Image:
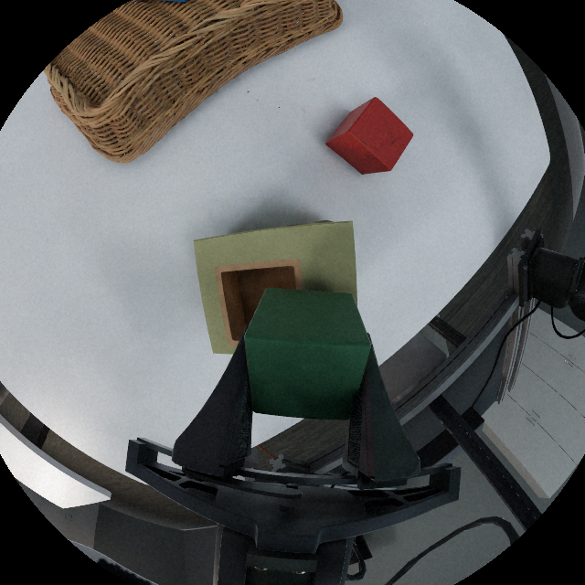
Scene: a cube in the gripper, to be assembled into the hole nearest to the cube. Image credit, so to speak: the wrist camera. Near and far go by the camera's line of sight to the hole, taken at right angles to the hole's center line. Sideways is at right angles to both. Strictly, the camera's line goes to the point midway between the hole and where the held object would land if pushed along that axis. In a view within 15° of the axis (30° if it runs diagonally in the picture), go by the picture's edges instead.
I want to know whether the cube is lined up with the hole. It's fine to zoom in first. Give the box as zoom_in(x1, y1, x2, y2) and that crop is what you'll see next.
zoom_in(140, 160, 420, 440)
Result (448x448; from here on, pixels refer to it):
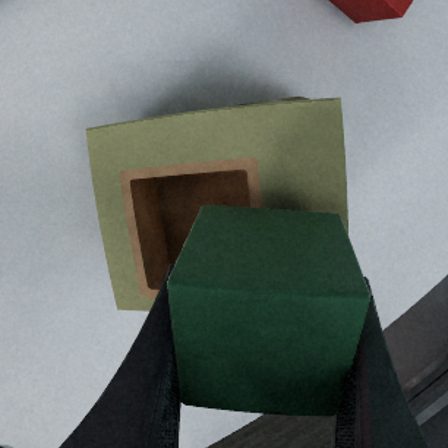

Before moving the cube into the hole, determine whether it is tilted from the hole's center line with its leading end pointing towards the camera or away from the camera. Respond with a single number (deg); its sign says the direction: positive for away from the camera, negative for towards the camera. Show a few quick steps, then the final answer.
Leading end at x=267, y=267
30 mm back along its center line: x=263, y=317
If it were straight, that would be at x=257, y=303
The difference has a component of 10.1 px away from the camera
At about 2.86 px/mm, that's 10.1 / 2.86 = 3.5 mm
Its tail end leans asin(3.5 / 30) = 7° that way, so its leading end points towards the camera
Final answer: -7

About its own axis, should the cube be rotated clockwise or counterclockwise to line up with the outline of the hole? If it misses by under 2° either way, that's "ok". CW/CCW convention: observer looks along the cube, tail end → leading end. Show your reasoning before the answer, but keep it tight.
Across its leading end, its midline runs from x=203, y=262 to x=331, y=271
Matched to the hole, that would run from x=204, y=270 to x=332, y=263
So it's rolled about 9° clockwise
Final answer: Counterclockwise

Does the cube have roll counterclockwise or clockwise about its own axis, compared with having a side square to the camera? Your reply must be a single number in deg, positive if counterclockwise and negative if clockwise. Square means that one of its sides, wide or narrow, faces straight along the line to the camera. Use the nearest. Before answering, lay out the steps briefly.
Across its leading end, its midline runs from x=203, y=262 to x=331, y=271
Square to the camera, that would run from x=203, y=262 to x=331, y=271
So it's rolled about 0°
Final answer: 0

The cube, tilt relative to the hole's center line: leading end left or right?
Left

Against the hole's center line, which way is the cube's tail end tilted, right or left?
Right

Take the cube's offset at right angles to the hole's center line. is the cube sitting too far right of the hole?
yes

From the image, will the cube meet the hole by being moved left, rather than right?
Yes
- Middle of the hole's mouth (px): x=192, y=234
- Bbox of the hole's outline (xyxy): [129, 169, 258, 289]
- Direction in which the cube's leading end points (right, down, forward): [0.09, -0.39, 0.91]
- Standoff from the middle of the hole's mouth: 11.0 mm
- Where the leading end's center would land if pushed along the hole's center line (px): x=270, y=257
